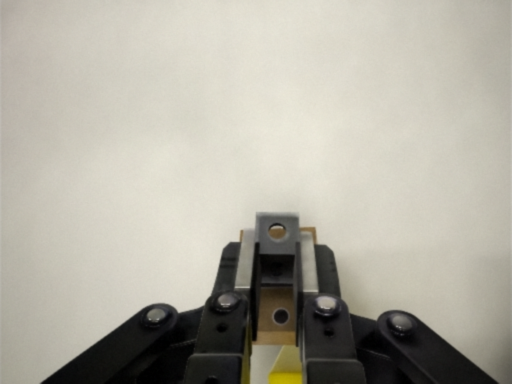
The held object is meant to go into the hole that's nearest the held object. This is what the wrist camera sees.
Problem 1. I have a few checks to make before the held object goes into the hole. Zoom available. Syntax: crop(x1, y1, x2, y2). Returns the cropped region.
crop(240, 230, 340, 330)
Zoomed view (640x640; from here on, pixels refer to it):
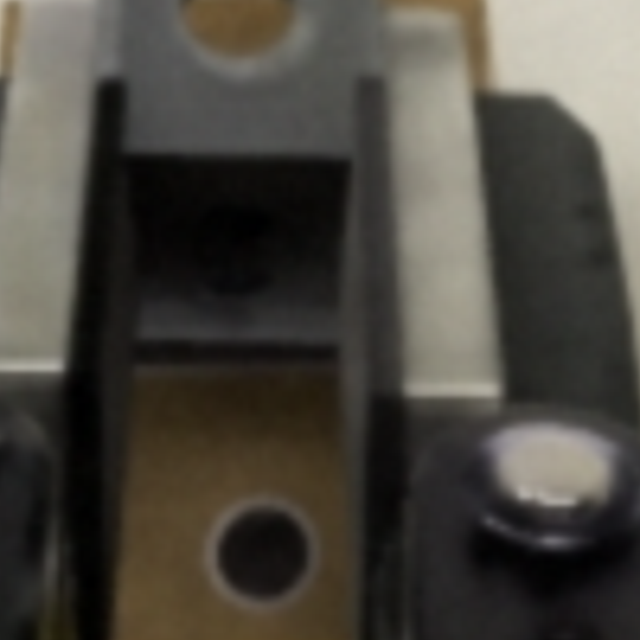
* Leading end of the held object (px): [236, 317]
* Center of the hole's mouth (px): [268, 320]
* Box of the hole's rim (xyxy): [124, 276, 412, 365]
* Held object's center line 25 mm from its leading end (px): [237, 142]
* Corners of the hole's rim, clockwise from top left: [128, 281], [412, 276], [412, 360], [124, 365]
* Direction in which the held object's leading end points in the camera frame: [0.04, 0.55, 0.83]
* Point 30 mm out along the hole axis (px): [190, 111]
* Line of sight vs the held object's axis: 22 deg
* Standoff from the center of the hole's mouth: 0.3 cm
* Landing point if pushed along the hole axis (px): [242, 332]
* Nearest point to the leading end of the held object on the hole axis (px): [262, 305]
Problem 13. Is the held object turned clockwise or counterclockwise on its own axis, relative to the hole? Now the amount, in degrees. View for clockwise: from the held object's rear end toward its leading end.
Counterclockwise, 1 deg
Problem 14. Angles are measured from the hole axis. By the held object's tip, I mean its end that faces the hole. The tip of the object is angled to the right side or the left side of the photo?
It is angled to the left side.
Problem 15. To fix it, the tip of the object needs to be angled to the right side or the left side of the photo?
It needs to be angled to the right side.
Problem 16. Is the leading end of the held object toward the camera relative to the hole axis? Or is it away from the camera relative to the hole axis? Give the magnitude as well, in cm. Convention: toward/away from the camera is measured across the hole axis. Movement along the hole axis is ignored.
0.0 cm
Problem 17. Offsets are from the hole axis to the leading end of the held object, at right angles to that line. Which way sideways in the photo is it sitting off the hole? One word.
left
